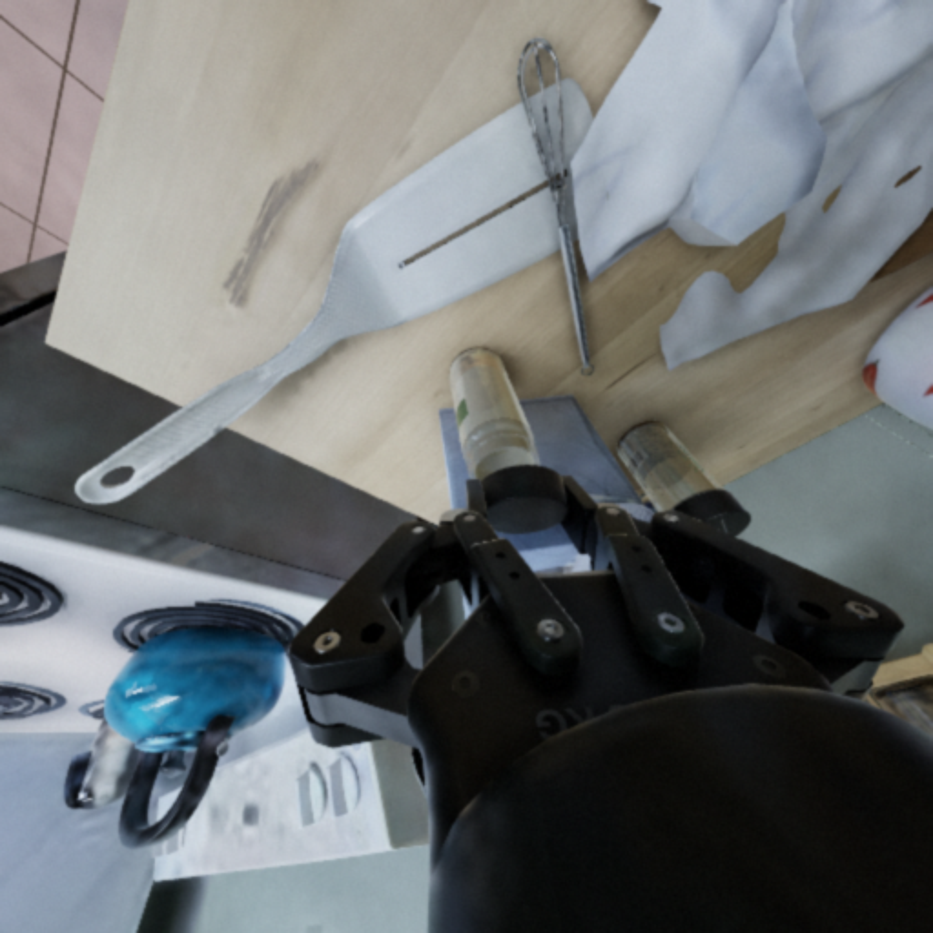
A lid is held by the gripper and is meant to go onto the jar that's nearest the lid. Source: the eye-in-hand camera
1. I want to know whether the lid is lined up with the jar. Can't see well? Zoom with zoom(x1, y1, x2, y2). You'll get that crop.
zoom(420, 400, 610, 590)
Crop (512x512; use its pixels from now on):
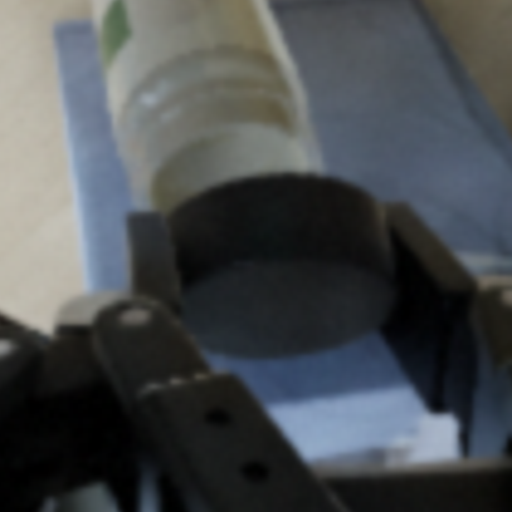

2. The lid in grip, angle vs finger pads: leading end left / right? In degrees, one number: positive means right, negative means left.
2

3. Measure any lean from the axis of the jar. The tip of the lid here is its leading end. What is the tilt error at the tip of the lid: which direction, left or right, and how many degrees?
Right, 9°

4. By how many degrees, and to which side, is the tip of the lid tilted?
9° to the right

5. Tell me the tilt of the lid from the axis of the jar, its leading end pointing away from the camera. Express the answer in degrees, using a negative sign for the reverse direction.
-9
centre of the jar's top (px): (231,193)
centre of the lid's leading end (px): (269,235)
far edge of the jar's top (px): (250,250)
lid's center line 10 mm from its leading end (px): (275,284)
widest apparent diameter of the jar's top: 190 px
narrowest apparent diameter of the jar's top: 128 px
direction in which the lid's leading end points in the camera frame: [-0.02, -0.83, 0.56]
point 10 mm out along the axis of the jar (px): (242,232)
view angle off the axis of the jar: 48°
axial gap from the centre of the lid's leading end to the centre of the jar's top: 12 mm
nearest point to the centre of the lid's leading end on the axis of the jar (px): (244,238)
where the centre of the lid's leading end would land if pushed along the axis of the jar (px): (254,190)
